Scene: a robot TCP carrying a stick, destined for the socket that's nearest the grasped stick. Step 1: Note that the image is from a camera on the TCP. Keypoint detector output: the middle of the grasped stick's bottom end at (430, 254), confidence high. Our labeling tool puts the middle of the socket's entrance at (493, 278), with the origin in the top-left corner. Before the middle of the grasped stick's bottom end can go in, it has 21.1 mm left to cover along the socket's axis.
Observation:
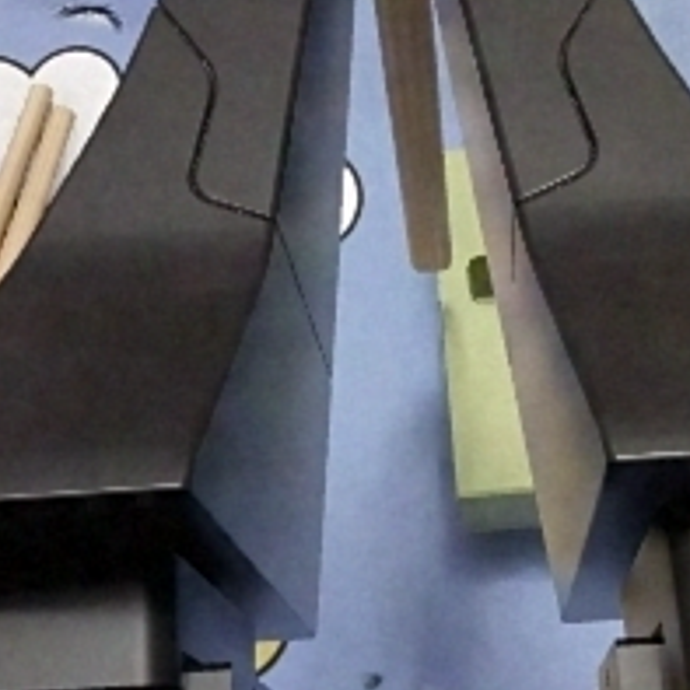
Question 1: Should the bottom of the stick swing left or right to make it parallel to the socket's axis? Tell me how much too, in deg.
2 degrees right
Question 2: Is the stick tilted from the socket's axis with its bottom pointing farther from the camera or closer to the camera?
closer
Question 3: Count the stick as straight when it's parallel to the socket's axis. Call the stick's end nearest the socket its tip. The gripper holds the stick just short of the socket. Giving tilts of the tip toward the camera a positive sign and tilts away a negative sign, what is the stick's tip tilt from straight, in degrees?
+2°
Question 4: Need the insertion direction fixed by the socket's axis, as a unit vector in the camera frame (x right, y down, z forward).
[0.08, 0.42, 0.90]
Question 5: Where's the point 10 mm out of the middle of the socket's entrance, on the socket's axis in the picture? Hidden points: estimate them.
(491, 259)
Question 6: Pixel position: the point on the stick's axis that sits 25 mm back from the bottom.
(423, 189)
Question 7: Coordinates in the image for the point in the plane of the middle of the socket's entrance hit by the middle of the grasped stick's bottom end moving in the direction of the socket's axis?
(439, 294)
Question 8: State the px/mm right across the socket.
6.1
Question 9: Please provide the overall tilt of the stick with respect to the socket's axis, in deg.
3
